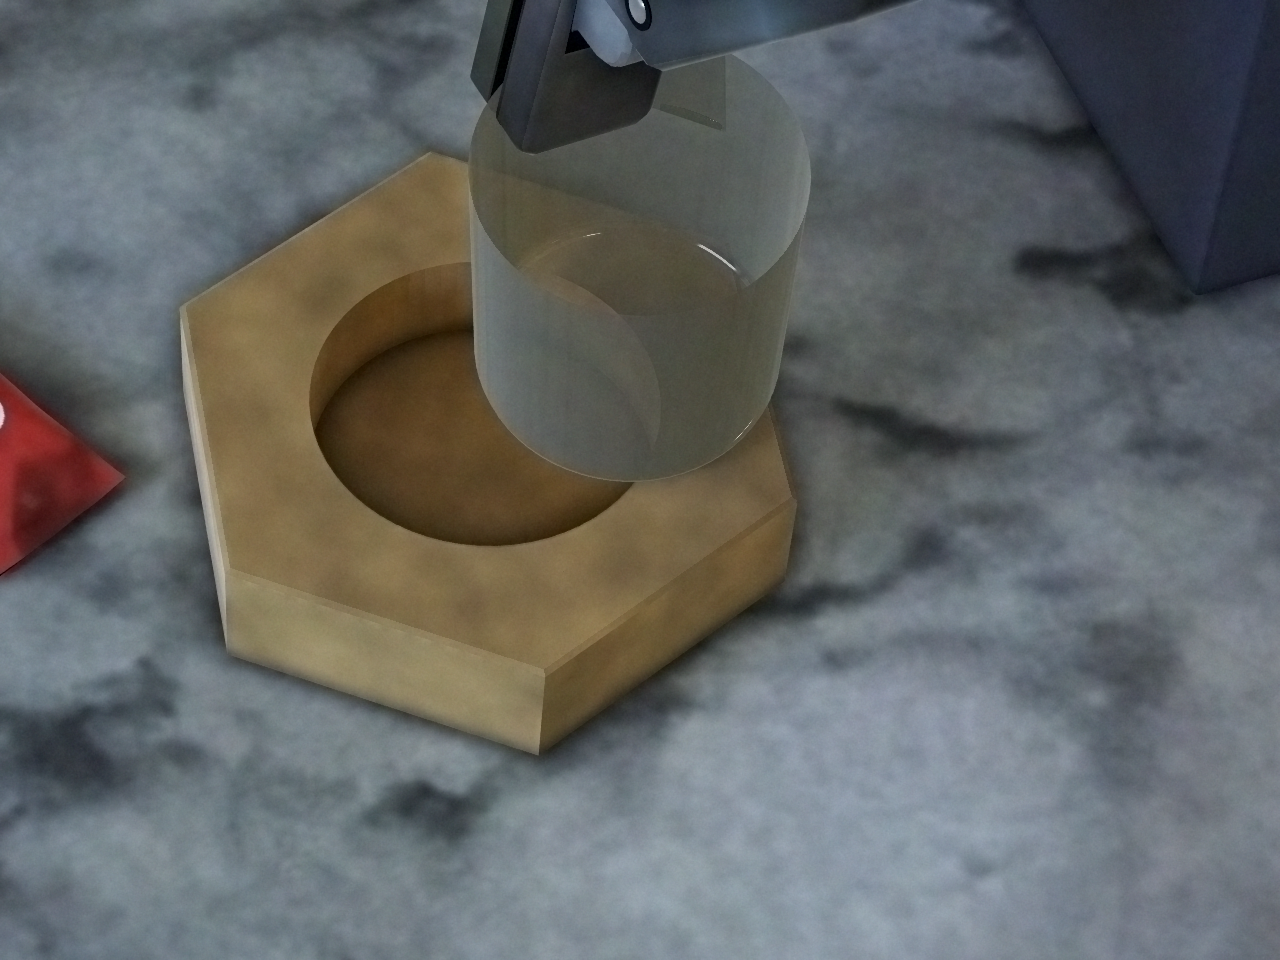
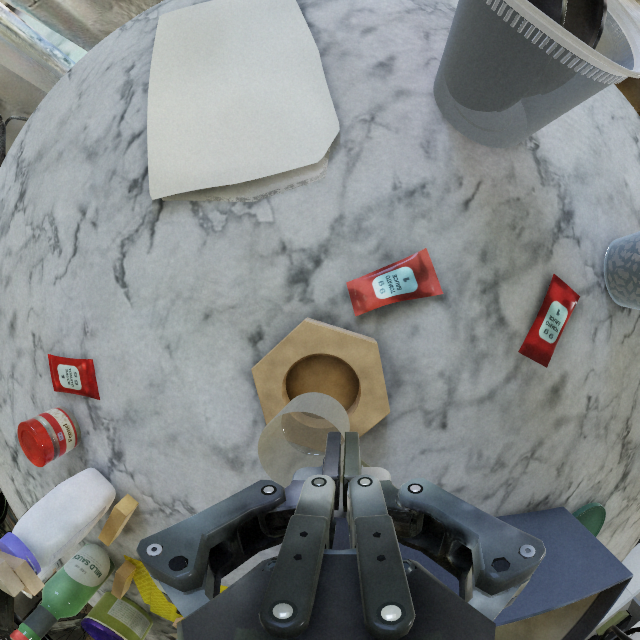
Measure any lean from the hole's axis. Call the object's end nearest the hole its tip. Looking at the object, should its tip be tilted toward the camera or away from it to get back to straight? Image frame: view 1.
toward
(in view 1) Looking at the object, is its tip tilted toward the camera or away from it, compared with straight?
away
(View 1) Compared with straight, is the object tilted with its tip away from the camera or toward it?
It's tilted with its tip away from the camera.
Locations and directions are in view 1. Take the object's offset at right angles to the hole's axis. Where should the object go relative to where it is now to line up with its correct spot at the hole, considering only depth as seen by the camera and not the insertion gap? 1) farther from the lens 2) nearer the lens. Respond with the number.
2
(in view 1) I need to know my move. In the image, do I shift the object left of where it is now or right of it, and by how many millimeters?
Left of it, 20 mm
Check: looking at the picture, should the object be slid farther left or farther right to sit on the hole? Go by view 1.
Farther left
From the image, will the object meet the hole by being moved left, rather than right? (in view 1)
Yes
